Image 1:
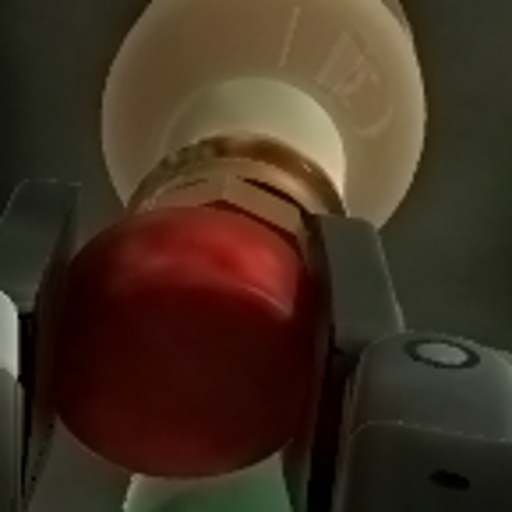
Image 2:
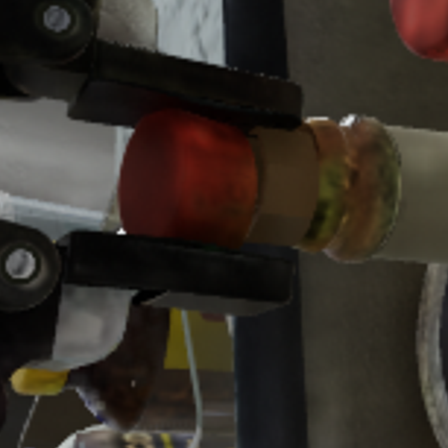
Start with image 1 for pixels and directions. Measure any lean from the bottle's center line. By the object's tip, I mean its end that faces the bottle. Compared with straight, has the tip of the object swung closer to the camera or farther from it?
closer
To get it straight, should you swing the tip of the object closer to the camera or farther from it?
farther
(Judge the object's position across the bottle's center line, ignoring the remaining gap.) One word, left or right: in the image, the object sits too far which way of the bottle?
left
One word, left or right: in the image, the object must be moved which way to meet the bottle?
right
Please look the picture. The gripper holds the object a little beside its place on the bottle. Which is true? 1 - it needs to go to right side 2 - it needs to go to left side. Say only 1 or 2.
1
